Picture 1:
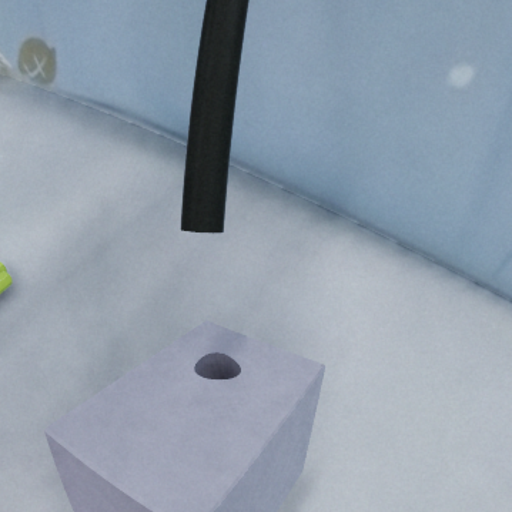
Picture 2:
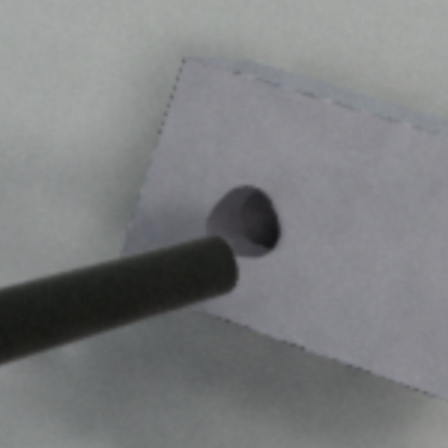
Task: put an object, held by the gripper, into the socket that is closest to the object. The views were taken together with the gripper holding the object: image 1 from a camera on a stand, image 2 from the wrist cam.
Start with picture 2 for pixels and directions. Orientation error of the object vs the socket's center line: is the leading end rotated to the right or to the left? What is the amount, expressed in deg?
Right, 10°
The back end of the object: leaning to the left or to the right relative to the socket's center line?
Left
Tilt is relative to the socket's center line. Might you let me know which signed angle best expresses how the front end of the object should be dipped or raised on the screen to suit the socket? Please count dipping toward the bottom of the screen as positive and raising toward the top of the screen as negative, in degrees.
+3°
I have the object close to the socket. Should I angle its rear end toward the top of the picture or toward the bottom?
Top
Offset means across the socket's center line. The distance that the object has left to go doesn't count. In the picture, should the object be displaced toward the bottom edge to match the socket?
No
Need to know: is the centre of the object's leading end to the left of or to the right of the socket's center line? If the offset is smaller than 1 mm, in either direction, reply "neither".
Right
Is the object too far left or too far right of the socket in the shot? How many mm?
Right, 3.2 mm
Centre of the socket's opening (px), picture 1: (217, 366)
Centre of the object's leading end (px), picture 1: (202, 230)
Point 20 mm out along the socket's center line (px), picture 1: (222, 275)
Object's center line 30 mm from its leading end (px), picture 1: (219, 52)
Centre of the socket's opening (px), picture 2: (243, 223)
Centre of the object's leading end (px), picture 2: (209, 266)
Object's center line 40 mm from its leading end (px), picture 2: (37, 316)
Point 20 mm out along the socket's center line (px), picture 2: (202, 232)
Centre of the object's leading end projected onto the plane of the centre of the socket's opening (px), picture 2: (268, 250)
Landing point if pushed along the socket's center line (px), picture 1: (196, 371)
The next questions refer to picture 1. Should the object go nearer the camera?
No
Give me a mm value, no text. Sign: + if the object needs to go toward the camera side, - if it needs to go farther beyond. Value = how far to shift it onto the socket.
-2.1
